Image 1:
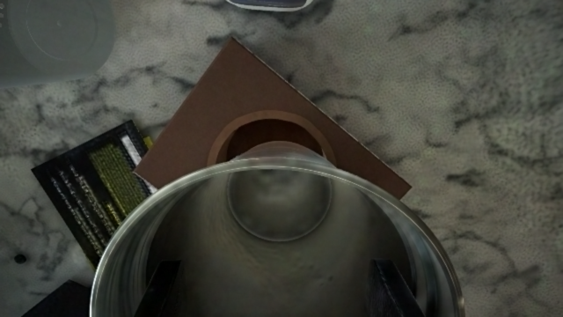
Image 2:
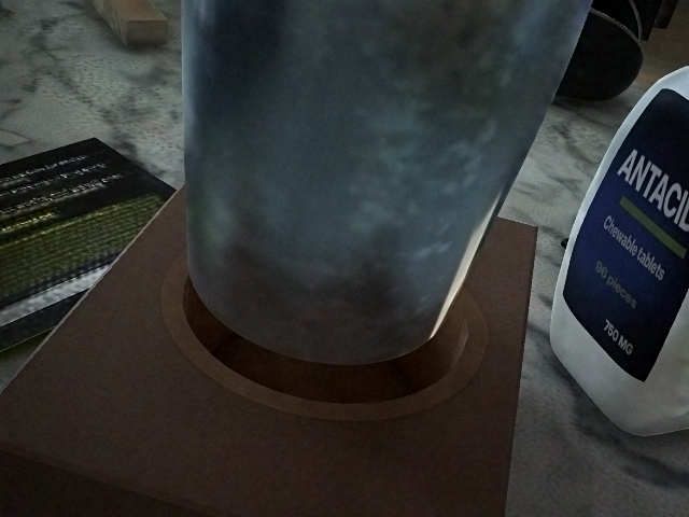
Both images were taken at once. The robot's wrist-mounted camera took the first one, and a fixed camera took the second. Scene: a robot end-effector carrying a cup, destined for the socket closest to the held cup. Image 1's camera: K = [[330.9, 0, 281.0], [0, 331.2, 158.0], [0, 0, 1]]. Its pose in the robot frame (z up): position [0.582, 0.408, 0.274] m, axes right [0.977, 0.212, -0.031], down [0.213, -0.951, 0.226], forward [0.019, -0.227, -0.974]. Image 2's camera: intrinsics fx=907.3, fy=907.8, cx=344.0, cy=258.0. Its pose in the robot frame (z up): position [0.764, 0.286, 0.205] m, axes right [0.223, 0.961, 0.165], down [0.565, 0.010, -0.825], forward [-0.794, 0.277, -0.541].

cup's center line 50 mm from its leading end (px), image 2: (360, 96)
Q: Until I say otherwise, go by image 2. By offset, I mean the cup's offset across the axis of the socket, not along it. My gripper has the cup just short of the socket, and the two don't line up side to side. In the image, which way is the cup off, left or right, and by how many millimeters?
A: Left, 2.5 mm
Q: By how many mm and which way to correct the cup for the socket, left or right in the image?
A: 2.5 mm right
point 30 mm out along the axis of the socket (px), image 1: (268, 190)
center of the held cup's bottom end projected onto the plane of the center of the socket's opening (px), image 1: (281, 185)
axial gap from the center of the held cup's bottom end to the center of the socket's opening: 12.3 mm
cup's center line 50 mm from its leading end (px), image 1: (279, 224)
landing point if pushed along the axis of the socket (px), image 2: (314, 321)
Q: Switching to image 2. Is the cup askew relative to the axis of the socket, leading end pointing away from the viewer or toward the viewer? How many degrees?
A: away, 1°
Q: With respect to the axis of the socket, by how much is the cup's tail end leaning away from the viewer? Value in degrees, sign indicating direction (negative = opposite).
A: -1
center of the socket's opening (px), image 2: (327, 304)
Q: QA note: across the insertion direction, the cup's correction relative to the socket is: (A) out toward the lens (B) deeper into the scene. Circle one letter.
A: B
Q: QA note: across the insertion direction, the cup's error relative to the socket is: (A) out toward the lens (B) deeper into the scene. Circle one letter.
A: A
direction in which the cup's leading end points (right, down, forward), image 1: [0.00, -0.22, 0.97]
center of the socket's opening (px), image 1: (271, 175)
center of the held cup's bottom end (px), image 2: (321, 282)
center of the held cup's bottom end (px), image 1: (280, 191)
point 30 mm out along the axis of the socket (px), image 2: (346, 205)
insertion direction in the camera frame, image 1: [0.03, -0.23, 0.97]
